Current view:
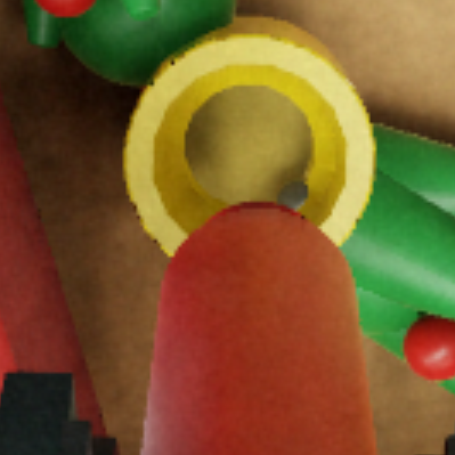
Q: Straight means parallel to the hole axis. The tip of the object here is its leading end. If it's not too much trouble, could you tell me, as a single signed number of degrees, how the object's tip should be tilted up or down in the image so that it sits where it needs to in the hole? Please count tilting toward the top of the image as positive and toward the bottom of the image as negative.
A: -8°
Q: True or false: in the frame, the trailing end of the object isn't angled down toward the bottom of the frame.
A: False
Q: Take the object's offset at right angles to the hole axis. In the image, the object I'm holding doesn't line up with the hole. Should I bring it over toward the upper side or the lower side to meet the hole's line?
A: upper
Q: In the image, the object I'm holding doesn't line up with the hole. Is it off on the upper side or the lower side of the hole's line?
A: lower
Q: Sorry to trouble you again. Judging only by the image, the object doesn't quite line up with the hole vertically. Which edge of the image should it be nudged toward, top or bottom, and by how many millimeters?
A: Top, 5.7 mm
